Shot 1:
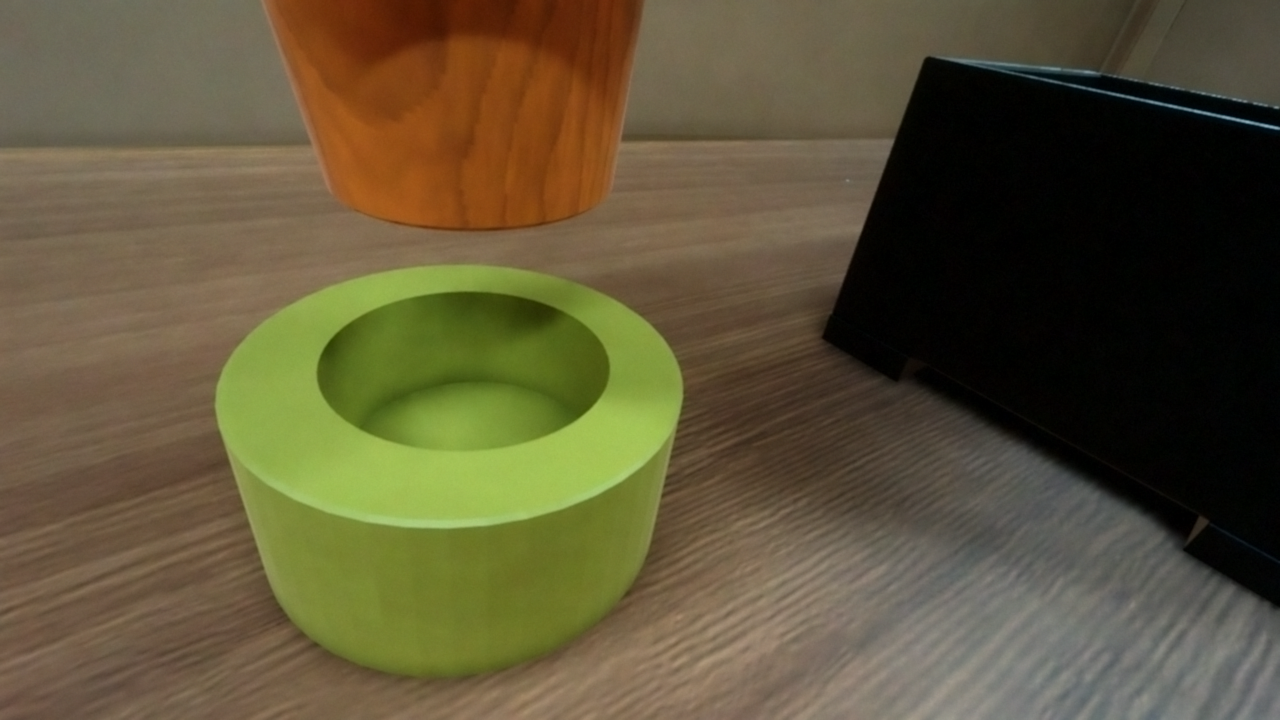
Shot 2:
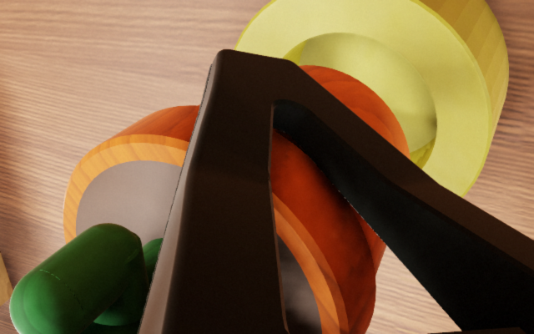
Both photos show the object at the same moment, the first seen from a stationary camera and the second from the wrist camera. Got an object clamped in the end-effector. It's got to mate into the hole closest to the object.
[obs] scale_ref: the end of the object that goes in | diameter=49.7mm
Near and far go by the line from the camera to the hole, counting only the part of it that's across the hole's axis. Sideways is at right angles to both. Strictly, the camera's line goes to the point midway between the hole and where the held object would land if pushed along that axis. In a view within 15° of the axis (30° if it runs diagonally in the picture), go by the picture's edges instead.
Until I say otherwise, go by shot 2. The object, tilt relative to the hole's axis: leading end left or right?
right
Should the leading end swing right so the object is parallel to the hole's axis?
no
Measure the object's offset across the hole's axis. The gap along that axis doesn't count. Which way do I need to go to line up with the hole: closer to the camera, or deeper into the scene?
Deeper into the scene.
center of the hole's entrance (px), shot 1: [472, 356]
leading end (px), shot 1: [477, 182]
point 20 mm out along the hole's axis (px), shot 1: [470, 255]
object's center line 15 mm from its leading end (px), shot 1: [470, 82]
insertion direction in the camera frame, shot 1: [-0.14, 0.83, 0.54]
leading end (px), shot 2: [321, 152]
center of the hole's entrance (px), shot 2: [347, 118]
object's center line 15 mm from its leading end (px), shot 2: [293, 181]
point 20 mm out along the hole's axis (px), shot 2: [322, 151]
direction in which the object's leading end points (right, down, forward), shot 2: [0.47, -0.44, 0.76]
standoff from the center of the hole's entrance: 30.0 mm
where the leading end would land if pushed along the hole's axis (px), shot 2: [359, 102]
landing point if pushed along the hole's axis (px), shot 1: [478, 337]
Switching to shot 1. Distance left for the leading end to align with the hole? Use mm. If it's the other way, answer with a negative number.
1.2
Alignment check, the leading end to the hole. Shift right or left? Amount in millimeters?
left, 1.2 mm
